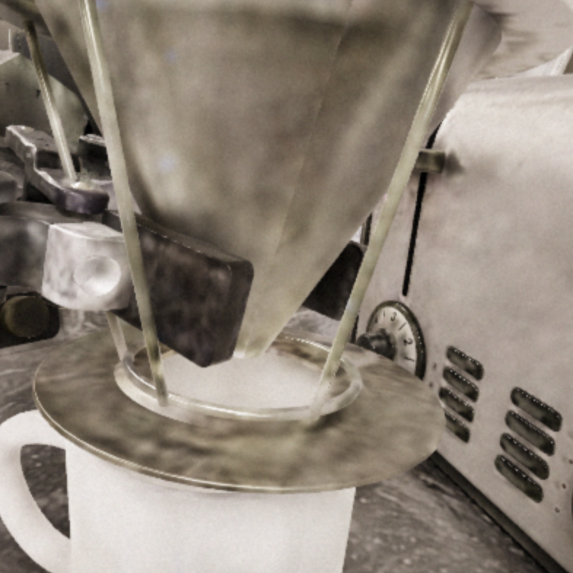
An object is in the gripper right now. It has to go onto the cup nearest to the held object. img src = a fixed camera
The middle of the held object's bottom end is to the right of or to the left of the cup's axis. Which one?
right
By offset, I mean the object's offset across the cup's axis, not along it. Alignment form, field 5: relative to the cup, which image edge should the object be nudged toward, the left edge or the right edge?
Left edge
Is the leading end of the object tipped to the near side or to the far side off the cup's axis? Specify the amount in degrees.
6° to the near side
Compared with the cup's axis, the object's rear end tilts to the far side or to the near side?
far side
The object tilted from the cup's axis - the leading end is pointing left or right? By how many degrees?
2° left
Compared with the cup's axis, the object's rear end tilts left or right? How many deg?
2° right
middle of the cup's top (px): (217, 399)
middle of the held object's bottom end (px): (241, 379)
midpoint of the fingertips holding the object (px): (316, 305)
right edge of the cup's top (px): (363, 407)
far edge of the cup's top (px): (223, 340)
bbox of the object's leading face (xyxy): [33, 322, 444, 494]
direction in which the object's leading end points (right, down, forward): [-0.10, 0.97, 0.21]
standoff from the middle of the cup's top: 8 mm
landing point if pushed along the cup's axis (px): (239, 406)
